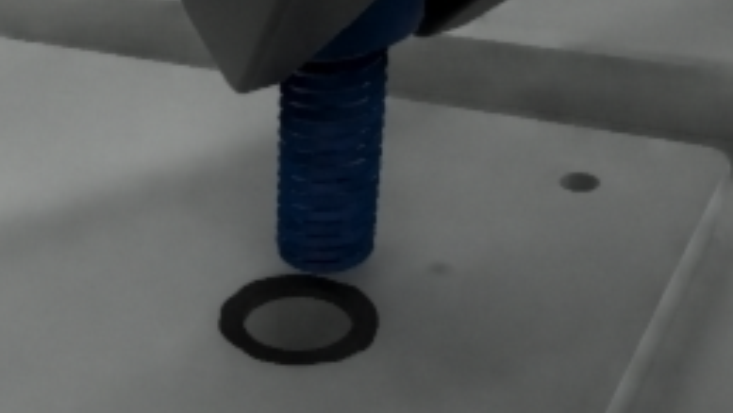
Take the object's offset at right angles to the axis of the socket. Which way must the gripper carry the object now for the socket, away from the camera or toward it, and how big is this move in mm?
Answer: Toward the camera, 9.9 mm.
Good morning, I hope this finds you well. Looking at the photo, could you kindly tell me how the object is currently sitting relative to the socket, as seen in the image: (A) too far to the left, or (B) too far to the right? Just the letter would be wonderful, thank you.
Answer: B
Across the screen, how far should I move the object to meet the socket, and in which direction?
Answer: 2.0 mm to the left
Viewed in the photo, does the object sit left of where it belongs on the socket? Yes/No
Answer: No
